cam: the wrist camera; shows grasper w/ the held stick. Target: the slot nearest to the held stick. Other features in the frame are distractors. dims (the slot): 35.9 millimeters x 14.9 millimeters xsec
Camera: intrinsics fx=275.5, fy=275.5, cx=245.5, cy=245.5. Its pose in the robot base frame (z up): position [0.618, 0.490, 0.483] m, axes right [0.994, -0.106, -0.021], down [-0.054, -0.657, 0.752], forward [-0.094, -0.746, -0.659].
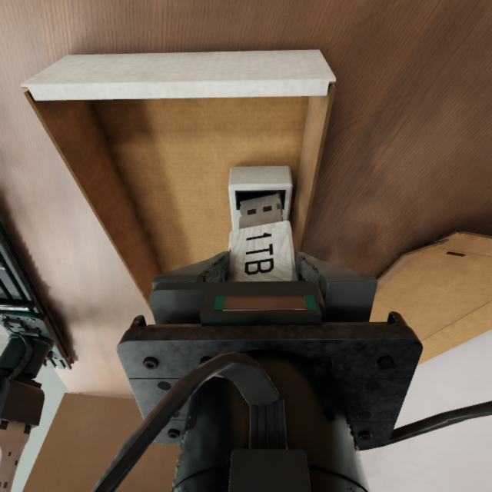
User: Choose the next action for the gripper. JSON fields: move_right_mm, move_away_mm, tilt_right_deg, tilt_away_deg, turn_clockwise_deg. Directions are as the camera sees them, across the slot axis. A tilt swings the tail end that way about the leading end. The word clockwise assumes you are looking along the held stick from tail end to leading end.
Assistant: {"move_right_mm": -0.6, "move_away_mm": -0.1, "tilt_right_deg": 0, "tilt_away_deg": 0, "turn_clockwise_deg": 14}
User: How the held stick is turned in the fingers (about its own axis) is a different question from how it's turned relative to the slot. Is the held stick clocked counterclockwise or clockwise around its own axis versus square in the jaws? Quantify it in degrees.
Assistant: 12° counterclockwise
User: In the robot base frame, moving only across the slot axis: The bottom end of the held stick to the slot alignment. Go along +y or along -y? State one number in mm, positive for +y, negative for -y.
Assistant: 0.1
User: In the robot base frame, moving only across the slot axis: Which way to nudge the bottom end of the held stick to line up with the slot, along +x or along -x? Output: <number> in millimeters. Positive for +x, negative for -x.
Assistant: -0.6
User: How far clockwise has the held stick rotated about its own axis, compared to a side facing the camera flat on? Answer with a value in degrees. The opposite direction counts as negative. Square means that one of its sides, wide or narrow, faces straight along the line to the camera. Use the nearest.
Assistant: -12
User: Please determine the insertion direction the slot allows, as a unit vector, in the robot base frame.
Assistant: [0.00, 0.00, -1.00]
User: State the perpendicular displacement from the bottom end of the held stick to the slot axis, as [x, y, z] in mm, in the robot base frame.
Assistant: [-0.6, 0.1, 0.0]
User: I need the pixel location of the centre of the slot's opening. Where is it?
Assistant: [260, 200]
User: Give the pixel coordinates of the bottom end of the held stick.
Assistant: [260, 202]
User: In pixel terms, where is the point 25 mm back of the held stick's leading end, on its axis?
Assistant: [261, 222]
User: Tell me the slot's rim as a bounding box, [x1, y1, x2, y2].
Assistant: [237, 191, 283, 208]
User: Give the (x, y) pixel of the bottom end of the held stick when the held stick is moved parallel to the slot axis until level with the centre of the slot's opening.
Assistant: [260, 200]
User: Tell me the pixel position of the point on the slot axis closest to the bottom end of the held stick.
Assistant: [260, 202]
